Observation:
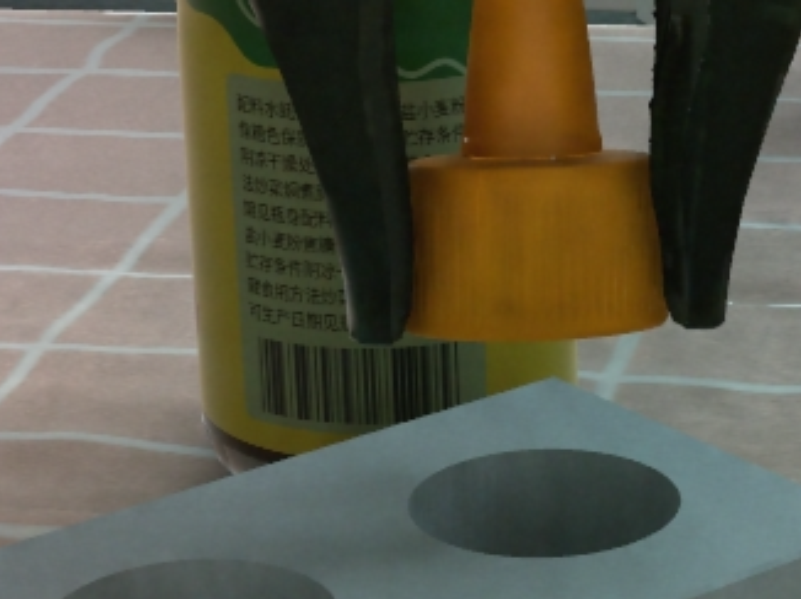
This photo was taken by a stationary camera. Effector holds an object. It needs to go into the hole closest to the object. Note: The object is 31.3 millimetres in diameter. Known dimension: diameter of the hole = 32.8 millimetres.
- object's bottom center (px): (535, 325)
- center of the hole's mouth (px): (544, 501)
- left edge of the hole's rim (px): (407, 504)
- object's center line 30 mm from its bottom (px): (527, 68)
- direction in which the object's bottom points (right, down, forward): [0.03, 0.99, 0.16]
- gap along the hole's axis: 22 mm
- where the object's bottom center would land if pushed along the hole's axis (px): (539, 499)
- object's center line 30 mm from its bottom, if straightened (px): (529, 78)

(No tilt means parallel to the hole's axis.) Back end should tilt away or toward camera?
toward

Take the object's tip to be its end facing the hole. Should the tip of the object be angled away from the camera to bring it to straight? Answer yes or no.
yes

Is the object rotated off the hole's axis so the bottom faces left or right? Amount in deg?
right, 0.4 deg
